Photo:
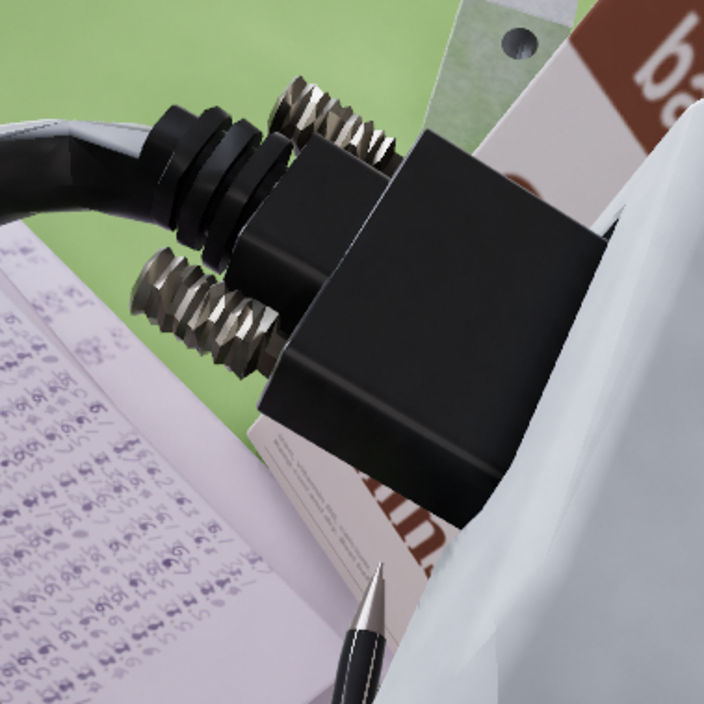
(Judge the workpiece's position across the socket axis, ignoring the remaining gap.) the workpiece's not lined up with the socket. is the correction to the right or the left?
to the right

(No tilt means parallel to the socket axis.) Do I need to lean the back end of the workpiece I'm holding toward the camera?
No.

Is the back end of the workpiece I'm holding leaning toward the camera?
Yes.

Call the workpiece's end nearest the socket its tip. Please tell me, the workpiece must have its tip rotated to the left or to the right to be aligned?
To the right.

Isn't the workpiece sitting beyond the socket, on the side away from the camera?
Yes

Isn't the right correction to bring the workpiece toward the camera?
Yes
